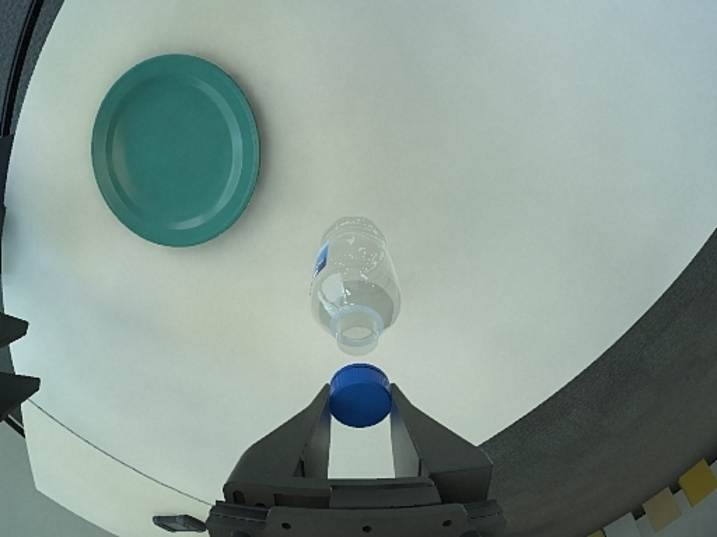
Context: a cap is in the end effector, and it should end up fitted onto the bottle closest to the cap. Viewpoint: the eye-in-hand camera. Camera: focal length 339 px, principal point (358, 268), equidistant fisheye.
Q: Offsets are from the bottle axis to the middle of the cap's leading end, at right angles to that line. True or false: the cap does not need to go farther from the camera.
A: True
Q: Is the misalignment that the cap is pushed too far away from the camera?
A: Yes
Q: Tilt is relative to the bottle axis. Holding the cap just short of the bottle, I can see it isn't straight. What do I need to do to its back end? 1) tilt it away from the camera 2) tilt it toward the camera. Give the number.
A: 1
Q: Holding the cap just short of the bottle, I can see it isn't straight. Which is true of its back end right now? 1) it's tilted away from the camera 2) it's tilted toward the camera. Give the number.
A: 2
